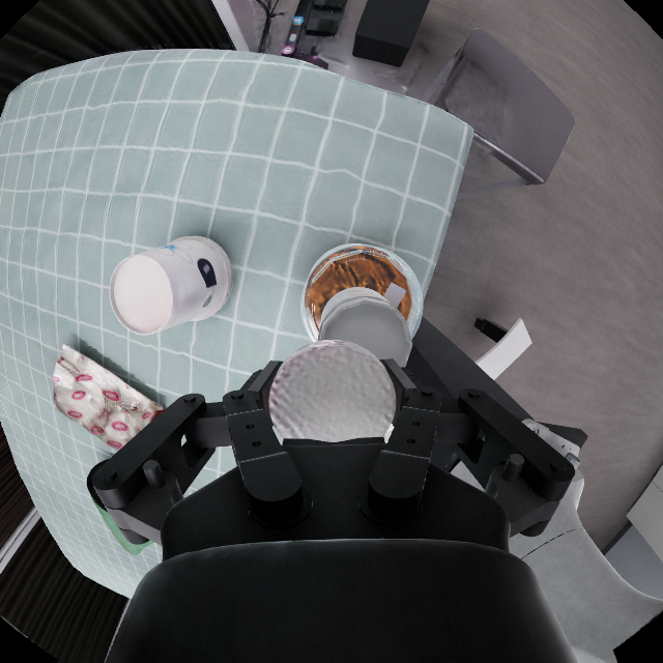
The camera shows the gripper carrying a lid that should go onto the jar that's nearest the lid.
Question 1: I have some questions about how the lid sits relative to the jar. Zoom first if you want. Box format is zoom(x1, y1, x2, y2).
zoom(210, 280, 450, 520)
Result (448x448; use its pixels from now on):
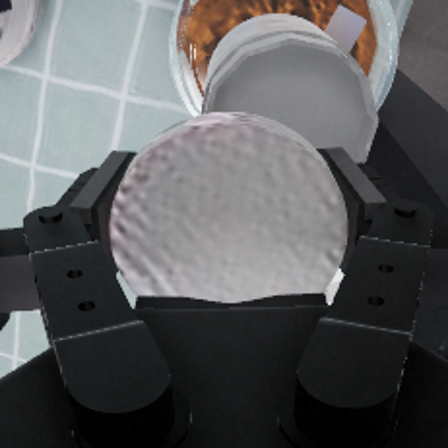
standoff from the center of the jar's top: 24.2 mm
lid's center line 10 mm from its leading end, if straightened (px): [229, 241]
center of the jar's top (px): [292, 126]
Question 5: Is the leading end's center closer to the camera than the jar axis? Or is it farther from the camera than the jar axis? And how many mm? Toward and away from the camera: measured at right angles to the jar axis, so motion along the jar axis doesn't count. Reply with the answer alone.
11.5 mm farther
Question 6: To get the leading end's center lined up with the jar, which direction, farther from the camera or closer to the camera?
closer
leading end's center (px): [228, 219]
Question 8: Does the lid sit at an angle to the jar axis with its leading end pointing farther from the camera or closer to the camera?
farther
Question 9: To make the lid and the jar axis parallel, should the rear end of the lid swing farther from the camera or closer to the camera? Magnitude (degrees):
5° farther
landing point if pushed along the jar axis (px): [226, 176]
